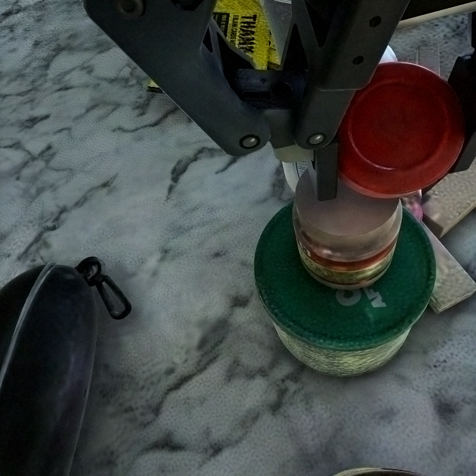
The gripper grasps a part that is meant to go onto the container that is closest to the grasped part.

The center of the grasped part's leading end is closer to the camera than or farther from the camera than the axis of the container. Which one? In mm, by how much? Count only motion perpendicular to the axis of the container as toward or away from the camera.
farther, 11.6 mm
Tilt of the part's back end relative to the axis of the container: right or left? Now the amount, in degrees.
right, 8°
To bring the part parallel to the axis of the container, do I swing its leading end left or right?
right
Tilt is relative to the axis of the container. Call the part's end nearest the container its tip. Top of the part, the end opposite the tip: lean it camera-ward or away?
Away
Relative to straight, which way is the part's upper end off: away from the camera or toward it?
Its upper end is off toward the camera.
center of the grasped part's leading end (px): [385, 137]
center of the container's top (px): [346, 191]
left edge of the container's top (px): [294, 189]
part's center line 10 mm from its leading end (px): [392, 128]
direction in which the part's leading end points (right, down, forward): [0.13, 0.07, 0.99]
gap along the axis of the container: 17.9 mm
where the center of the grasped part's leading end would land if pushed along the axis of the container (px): [381, 168]
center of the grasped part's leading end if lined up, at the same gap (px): [346, 162]
